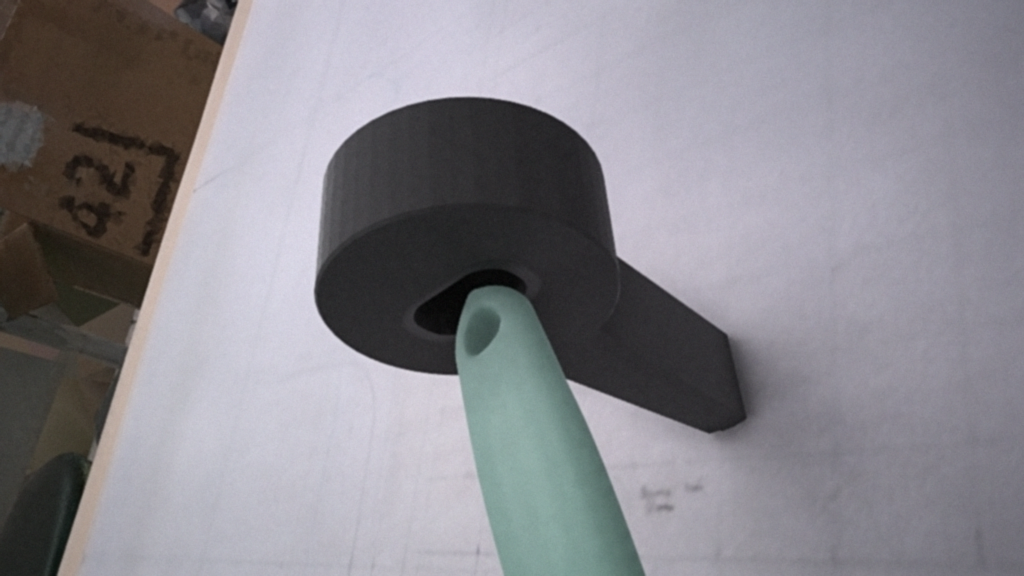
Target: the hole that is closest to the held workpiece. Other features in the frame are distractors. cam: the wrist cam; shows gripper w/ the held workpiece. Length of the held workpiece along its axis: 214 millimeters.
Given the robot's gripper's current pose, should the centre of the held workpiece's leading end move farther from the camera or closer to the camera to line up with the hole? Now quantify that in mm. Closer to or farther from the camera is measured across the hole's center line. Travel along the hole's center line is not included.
farther, 3.4 mm
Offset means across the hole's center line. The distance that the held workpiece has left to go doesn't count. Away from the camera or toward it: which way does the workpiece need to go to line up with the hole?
away
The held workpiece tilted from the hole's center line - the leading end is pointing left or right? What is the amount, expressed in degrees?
left, 11°
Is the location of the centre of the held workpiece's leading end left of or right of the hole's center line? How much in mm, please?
right, 2.3 mm
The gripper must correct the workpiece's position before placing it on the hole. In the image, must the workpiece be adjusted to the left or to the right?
To the left
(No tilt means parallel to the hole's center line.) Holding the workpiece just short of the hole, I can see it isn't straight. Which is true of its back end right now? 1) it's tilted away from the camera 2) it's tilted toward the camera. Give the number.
2
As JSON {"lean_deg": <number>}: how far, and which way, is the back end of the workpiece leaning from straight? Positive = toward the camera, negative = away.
{"lean_deg": 11}
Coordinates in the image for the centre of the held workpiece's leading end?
(484, 298)
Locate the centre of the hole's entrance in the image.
(469, 303)
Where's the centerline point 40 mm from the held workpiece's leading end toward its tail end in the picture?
(560, 529)
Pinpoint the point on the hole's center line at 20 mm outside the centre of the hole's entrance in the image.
(474, 421)
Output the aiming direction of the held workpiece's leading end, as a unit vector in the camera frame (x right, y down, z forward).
[-0.25, -0.68, 0.69]
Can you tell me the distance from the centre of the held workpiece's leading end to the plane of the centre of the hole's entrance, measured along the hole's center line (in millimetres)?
1.4 mm
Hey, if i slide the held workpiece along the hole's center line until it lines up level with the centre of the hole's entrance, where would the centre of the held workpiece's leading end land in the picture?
(483, 290)
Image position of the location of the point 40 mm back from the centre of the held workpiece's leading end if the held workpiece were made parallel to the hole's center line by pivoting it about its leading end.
(498, 564)
